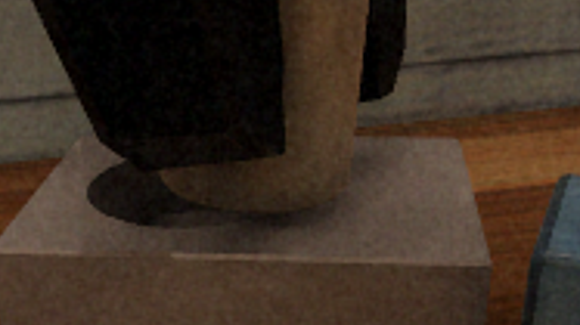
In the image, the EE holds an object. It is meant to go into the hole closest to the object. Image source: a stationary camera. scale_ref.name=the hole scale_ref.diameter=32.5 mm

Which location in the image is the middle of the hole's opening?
(193, 184)

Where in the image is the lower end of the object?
(254, 174)

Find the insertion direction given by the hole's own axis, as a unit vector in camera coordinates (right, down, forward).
[0.04, 0.86, 0.52]

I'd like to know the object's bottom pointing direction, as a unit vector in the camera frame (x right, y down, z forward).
[-0.02, 0.84, 0.55]

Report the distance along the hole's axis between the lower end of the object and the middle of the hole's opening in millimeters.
2.2 mm

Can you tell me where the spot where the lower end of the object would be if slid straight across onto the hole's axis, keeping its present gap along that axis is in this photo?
(192, 171)

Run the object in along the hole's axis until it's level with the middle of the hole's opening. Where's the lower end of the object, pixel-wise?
(254, 188)

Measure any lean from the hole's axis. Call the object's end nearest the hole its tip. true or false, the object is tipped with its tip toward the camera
false

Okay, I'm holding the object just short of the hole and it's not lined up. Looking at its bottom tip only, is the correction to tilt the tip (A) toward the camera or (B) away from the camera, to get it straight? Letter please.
A

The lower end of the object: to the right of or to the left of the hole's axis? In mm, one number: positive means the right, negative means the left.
9.3

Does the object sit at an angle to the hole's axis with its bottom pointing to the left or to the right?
Left

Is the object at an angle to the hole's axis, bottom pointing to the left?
Yes
